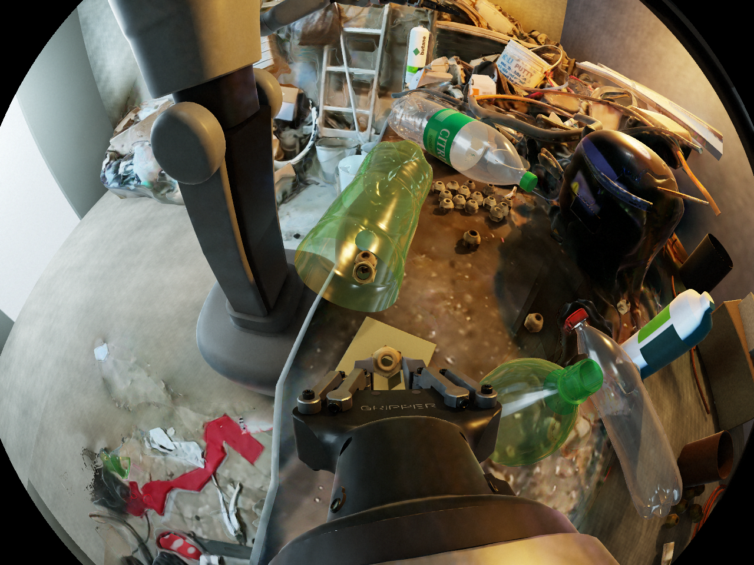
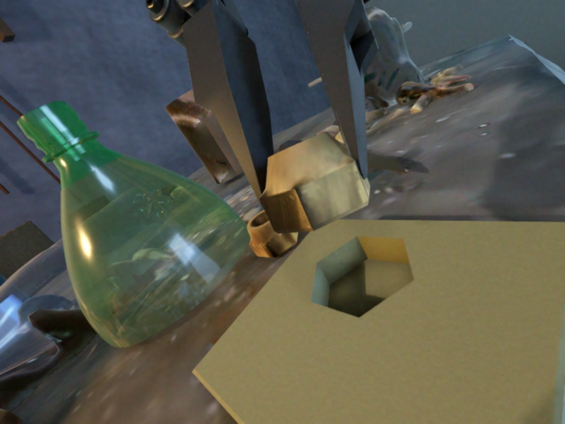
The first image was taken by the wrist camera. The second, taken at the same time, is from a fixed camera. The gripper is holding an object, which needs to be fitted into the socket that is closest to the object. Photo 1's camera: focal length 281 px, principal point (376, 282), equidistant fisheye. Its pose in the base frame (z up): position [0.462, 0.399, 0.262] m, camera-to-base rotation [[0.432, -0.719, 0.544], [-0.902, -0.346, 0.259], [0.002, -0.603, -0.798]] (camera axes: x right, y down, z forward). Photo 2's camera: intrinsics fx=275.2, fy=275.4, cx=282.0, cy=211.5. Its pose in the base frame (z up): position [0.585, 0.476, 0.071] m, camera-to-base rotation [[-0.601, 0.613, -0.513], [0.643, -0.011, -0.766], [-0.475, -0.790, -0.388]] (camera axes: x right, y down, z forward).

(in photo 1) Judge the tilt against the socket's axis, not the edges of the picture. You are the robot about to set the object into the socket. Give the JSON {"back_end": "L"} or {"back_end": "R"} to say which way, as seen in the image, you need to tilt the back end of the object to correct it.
{"back_end": "L"}
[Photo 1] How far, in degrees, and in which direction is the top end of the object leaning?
1.8° to the right
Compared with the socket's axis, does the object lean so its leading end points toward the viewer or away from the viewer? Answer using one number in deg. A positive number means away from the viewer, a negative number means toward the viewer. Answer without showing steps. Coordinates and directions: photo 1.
14.3
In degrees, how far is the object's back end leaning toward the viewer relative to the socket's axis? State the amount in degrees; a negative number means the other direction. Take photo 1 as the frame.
14.3
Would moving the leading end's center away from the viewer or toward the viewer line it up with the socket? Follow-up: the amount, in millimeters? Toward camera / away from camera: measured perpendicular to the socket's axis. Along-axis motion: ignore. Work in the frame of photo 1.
Toward, 2.4 mm
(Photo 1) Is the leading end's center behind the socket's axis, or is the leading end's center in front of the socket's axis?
Behind
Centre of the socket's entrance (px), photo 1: (385, 374)
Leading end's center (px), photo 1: (386, 363)
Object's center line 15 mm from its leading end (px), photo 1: (387, 361)
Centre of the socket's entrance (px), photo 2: (357, 269)
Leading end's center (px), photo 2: (324, 211)
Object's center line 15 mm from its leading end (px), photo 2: (302, 157)
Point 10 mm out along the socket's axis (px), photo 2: (344, 244)
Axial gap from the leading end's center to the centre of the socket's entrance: 23.6 mm
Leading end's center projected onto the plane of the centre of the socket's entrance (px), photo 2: (358, 275)
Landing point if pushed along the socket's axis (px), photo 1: (385, 372)
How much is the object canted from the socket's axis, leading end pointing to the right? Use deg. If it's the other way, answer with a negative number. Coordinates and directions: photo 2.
-5.0
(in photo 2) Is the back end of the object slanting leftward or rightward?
It slants rightward.
